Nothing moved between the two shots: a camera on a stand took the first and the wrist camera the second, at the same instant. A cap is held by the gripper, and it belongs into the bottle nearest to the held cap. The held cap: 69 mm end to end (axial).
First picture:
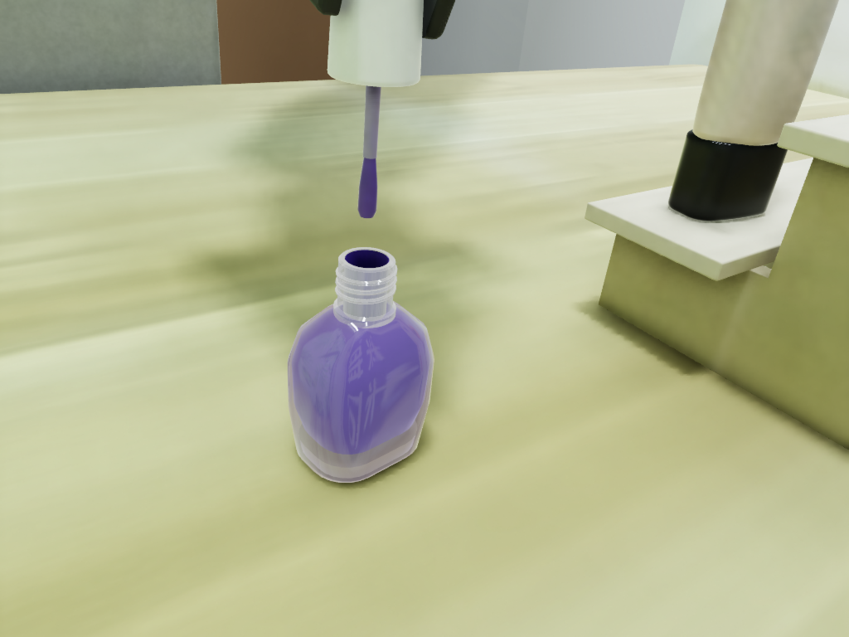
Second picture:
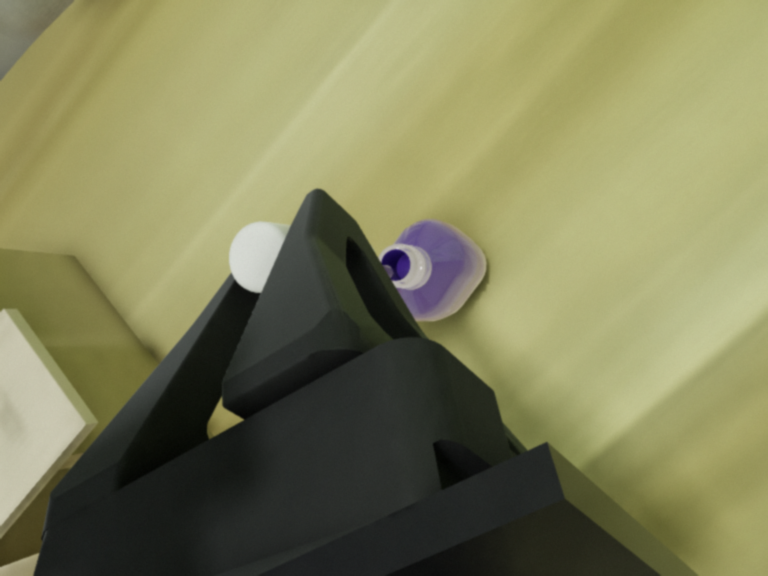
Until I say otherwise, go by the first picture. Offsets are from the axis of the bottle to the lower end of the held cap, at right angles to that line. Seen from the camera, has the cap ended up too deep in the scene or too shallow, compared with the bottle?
Too deep
